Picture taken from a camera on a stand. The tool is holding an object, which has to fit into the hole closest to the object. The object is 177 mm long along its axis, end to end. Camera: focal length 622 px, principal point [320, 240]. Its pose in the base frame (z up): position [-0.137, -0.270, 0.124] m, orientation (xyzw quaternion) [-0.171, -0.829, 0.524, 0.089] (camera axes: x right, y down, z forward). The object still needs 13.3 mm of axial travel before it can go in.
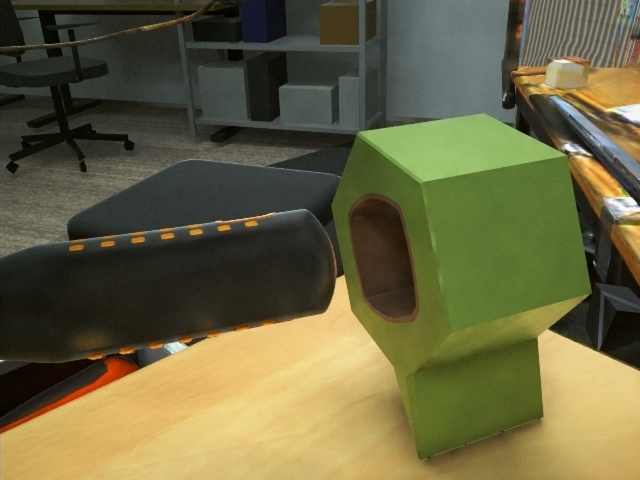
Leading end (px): [332, 258]
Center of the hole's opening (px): [380, 258]
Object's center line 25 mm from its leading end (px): [233, 275]
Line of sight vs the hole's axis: 66°
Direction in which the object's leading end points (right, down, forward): [0.95, -0.15, 0.28]

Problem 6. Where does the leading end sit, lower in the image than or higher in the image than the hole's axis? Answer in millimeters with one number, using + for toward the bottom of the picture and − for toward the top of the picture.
-3

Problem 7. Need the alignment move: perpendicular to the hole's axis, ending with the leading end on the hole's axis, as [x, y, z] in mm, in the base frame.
[0.0, 0.5, -2.7]

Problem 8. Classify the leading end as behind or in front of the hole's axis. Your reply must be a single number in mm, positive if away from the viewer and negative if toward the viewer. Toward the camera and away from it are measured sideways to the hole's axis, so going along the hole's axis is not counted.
-1

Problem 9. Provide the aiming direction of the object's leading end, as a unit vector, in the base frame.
[-1.00, 0.06, -0.02]

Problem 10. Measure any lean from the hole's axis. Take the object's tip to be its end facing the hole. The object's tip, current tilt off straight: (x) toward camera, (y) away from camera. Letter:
x

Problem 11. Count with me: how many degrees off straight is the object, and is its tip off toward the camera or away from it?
3 degrees, toward the camera.

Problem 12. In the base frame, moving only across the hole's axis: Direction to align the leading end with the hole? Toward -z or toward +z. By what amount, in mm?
3 mm -z

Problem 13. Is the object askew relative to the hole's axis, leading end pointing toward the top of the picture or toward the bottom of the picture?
Down

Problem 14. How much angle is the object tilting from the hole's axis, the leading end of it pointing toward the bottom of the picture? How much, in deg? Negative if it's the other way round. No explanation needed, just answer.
3
